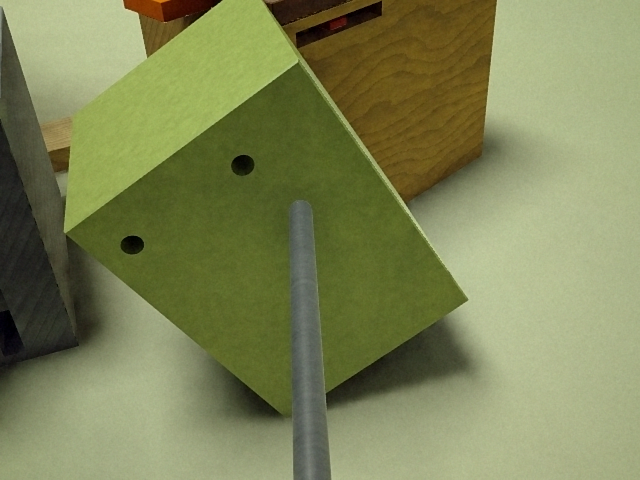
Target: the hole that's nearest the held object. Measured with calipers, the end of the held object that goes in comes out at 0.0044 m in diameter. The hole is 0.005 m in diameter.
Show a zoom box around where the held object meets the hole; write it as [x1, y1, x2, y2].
[180, 80, 410, 310]
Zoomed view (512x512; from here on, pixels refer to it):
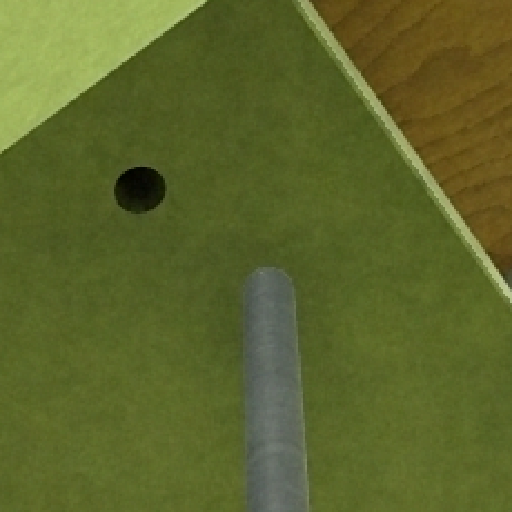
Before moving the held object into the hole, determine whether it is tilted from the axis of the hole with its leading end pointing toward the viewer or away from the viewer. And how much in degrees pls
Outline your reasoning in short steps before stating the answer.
Leading end at (268, 280)
20 mm back along its center line: (273, 409)
If it were straight, that would be at (327, 416)
The difference has a component of 21.8 px toward the viewer
At about 10.2 px/mm, that's 21.8 / 10.2 = 2.1 mm
Its back end leans asin(2.1 / 20) = 6° that way, so its leading end points away from the viewer
Answer: 6 degrees away
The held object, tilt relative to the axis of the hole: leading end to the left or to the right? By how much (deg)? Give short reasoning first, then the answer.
Leading end at (268, 280)
20 mm back along its center line: (273, 409)
If it were straight, that would be at (327, 416)
The difference has a component of 47.7 px to the left
At about 13.18 px/mm, that's 47.7 / 13.18 = 3.6 mm
Its back end leans asin(3.6 / 20) = 10° that way, so its leading end points to the right
Answer: 10 degrees right
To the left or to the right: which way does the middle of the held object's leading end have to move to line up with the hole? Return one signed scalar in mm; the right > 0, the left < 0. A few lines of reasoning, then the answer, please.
Leading end at (268, 280), hole at (139, 190)
Gap along the axis ≈ 19.4 mm
Pushed straight in, it lands at (222, 175)
Its miss has a component of 82.3 px to the right
Scale that way ≈ 10.44 px/mm
Offset = 82.3 / 10.44 = 7.9 mm
Answer: -7.9
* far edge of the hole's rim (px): (148, 211)
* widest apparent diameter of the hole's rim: 53 px
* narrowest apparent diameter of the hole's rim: 46 px
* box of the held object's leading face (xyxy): [243, 259, 292, 300]
